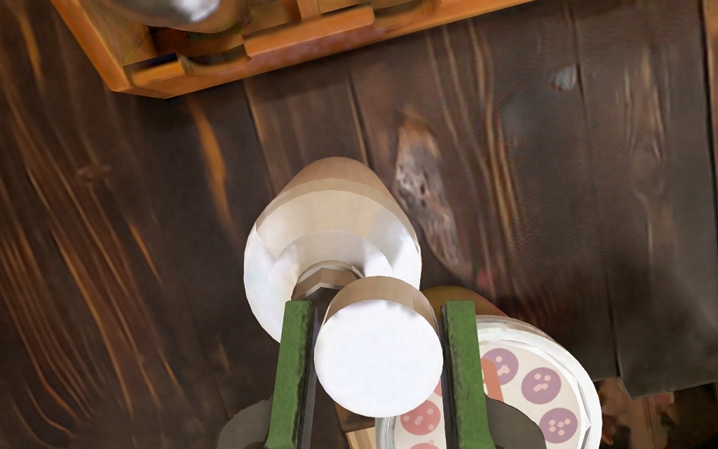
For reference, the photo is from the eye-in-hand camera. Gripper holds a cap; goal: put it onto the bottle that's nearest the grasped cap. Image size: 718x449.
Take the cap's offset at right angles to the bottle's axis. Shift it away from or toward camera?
Away

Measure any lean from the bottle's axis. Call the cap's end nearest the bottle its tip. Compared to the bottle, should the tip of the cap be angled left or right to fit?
Left.

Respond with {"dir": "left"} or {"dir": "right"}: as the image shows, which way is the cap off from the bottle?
{"dir": "right"}

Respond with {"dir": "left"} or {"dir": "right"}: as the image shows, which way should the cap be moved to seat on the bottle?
{"dir": "left"}
